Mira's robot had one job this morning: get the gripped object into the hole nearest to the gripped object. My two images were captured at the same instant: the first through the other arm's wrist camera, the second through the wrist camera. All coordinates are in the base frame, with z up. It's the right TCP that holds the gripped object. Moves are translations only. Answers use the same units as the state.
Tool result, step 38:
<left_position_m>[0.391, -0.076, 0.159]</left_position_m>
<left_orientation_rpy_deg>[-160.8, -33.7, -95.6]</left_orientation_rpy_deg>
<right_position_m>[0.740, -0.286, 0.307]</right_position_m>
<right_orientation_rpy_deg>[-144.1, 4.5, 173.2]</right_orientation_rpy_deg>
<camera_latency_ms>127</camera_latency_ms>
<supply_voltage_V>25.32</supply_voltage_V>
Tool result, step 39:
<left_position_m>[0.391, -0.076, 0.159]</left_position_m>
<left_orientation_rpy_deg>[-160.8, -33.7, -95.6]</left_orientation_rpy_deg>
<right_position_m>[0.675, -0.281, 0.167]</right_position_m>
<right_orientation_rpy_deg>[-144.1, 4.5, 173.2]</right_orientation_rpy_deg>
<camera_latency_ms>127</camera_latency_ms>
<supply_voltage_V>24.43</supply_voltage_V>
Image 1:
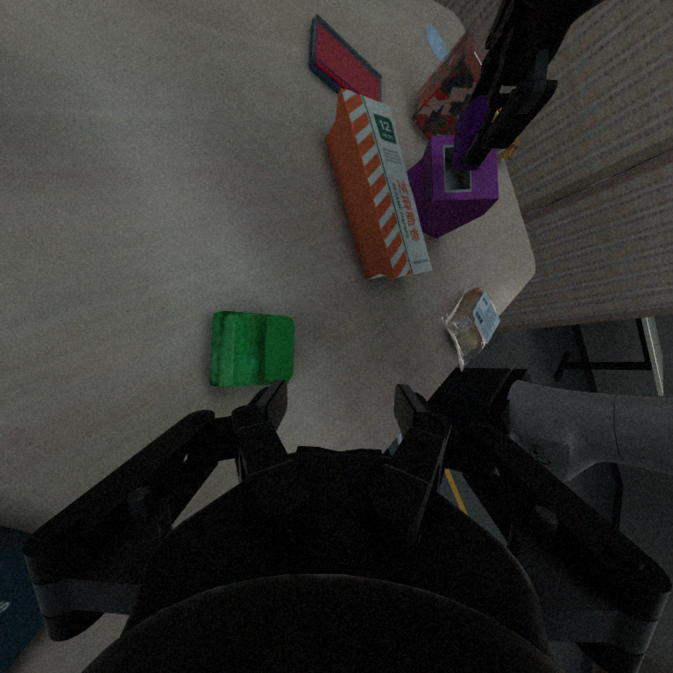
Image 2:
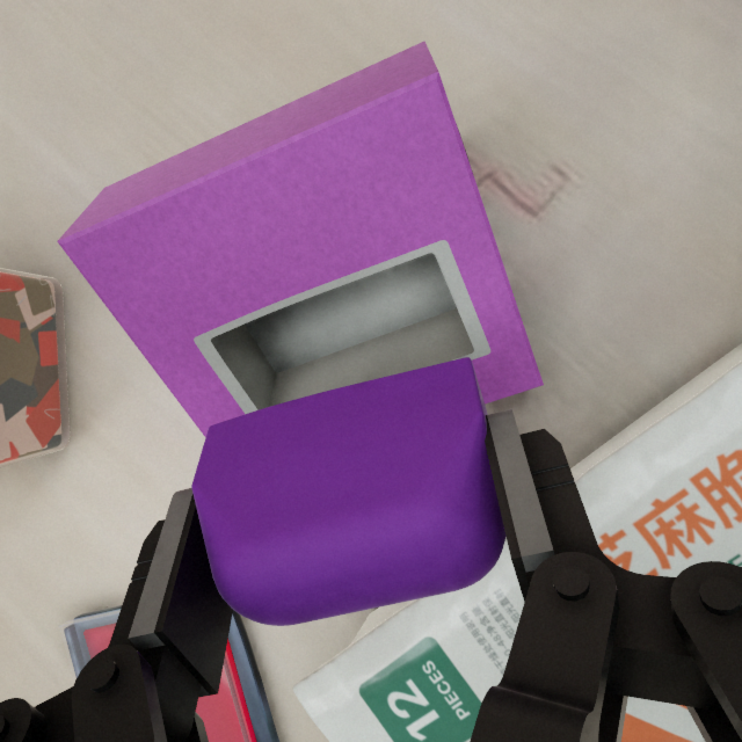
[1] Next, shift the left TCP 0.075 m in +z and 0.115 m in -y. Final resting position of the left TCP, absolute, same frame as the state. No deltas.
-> [0.391, -0.191, 0.234]
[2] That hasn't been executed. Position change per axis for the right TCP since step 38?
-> [-0.065, 0.005, -0.140]
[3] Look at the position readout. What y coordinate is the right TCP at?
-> -0.281 m
